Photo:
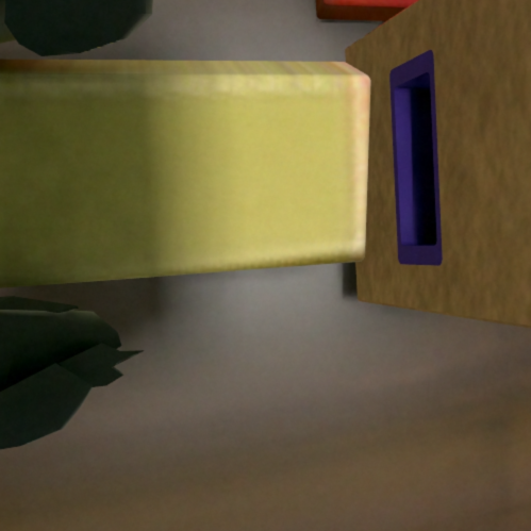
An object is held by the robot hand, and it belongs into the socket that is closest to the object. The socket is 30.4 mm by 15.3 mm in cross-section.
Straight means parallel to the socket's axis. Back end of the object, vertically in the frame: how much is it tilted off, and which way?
2°, down
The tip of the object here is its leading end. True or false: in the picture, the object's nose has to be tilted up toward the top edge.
False
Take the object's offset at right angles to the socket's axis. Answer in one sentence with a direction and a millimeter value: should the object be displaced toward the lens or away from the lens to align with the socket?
It should be displaced 12.3 mm away from the lens.
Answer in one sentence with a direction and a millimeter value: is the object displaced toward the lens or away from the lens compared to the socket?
It is displaced 12.3 mm toward the lens.
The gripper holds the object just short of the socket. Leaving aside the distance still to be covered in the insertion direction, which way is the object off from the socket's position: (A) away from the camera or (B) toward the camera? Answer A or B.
B
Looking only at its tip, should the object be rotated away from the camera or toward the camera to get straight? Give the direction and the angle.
Away from the camera, 6°
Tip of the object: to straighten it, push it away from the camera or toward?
Away
